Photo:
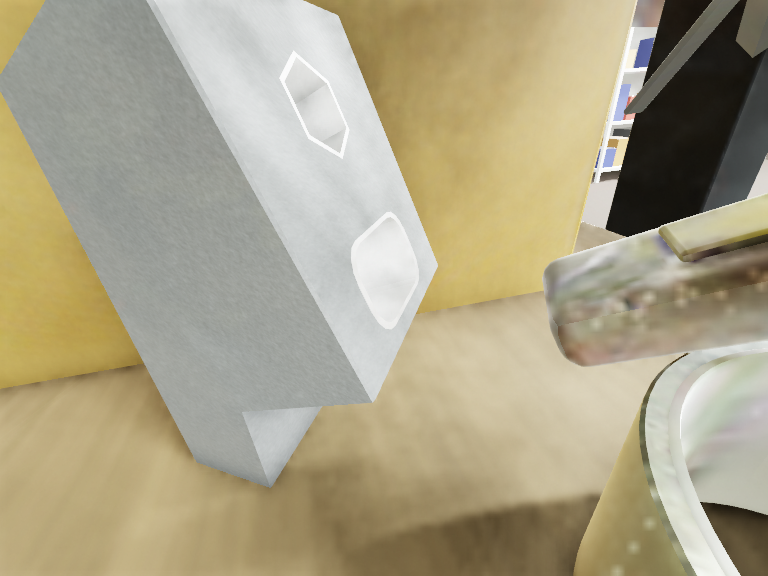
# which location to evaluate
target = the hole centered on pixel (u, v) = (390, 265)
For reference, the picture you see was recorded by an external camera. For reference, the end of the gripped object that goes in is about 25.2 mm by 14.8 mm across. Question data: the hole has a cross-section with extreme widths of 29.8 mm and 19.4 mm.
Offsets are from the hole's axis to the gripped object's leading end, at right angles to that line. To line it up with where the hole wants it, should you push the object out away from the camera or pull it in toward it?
Pull in
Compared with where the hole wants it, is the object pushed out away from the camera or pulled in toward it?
Pushed out
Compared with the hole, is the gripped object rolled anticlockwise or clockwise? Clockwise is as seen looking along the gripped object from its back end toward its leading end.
anticlockwise
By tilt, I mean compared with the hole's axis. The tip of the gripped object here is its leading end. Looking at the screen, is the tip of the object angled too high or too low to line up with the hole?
Too low
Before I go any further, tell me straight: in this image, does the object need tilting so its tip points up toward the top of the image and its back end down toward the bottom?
Yes
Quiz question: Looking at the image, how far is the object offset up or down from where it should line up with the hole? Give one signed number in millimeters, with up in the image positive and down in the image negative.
-18.8 mm
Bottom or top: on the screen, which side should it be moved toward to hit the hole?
top
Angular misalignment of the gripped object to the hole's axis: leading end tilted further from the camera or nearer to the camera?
further
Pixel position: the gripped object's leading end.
(549, 313)
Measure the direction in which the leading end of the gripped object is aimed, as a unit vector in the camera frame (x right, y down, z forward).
[-0.81, 0.29, 0.50]
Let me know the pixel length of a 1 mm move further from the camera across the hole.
1.9
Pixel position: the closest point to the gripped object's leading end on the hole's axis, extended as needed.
(525, 226)
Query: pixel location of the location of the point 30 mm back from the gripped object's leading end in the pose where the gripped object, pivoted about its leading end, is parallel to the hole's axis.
(735, 282)
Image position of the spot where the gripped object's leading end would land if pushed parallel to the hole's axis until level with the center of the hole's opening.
(420, 335)
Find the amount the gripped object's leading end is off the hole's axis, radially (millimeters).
20.3 mm
